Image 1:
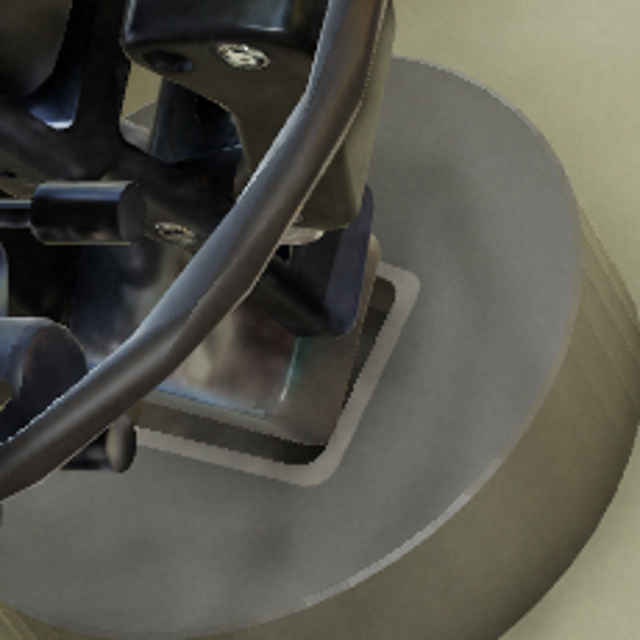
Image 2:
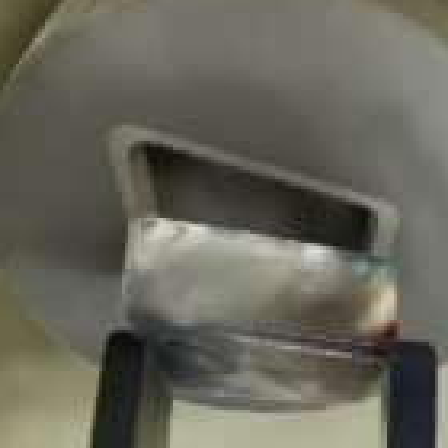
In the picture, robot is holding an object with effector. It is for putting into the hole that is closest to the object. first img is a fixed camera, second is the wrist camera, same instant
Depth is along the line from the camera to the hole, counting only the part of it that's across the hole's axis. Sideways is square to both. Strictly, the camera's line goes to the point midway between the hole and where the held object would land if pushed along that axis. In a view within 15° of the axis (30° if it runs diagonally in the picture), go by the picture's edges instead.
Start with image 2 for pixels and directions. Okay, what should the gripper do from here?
Tilt the object's rear end 4 degrees left and 19 degrees to the near side, pivoting on its leading end. Move the object 2.9 mm left and 0.5 mm to the far side. Then slide it straight in.
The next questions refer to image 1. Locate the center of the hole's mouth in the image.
(239, 332)
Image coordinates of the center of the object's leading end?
(235, 296)
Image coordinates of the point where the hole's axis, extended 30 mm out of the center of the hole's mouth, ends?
(151, 197)
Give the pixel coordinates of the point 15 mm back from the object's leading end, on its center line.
(185, 263)
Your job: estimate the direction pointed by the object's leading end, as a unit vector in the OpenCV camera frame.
[0.42, 0.25, 0.87]
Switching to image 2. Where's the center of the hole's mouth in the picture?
(249, 244)
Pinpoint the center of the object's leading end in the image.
(262, 277)
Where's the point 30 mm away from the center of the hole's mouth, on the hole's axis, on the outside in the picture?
(232, 383)
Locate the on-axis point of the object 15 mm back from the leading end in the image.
(259, 363)
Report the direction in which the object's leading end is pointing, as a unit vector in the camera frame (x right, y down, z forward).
[-0.01, -0.92, 0.40]
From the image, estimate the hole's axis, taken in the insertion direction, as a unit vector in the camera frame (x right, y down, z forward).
[-0.01, -0.73, 0.68]
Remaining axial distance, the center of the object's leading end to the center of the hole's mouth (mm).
8.0 mm
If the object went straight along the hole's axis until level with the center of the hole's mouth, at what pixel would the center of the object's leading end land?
(266, 244)
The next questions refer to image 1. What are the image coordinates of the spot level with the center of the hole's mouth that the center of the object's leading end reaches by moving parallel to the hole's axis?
(258, 331)
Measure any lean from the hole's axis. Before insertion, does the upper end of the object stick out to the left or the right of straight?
left
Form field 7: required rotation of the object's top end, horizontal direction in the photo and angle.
Right, 12°
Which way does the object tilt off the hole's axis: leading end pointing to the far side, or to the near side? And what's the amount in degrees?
far side, 15 degrees
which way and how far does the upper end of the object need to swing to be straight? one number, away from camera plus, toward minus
+15°
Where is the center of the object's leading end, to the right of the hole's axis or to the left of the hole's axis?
right
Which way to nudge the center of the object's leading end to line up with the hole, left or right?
left
